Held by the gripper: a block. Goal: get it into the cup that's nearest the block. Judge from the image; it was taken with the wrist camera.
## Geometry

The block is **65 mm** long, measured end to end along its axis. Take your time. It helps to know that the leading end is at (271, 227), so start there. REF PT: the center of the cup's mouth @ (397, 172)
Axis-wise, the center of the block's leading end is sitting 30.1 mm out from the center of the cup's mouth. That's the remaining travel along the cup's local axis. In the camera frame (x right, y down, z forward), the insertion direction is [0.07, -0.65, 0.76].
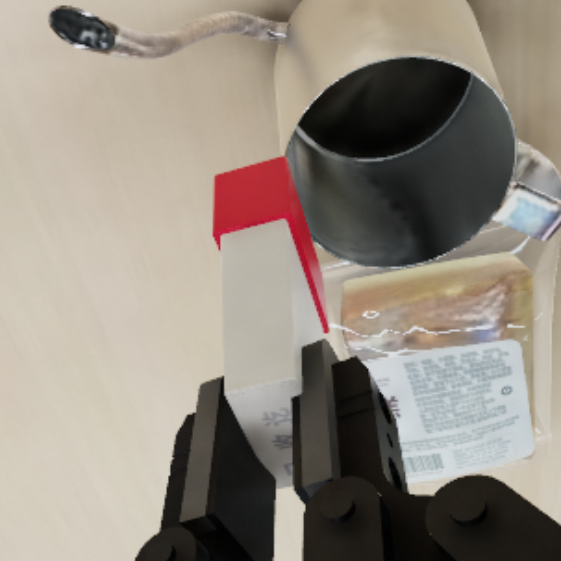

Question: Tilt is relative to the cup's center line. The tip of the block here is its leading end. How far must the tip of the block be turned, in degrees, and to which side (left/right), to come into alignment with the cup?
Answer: 3 degrees, right
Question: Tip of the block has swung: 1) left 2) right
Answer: 1
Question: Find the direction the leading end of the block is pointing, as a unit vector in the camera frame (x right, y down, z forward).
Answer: [0.00, -0.74, 0.67]
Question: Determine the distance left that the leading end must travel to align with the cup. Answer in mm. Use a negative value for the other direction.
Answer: -33.6
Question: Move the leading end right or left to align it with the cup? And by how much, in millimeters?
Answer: right, 33.6 mm
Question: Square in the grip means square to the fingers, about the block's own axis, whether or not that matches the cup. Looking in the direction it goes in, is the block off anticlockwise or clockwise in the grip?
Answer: clockwise
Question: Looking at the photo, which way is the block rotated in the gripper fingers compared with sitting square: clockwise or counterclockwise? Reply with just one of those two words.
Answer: clockwise
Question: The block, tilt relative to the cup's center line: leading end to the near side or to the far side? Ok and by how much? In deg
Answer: near side, 8 deg
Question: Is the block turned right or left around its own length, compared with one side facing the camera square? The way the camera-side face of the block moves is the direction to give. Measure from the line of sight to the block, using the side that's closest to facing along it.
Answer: left
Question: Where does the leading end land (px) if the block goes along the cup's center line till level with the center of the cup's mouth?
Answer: (274, 172)
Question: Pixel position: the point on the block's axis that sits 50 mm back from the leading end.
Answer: (280, 379)
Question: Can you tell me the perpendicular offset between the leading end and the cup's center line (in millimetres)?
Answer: 33.9 mm
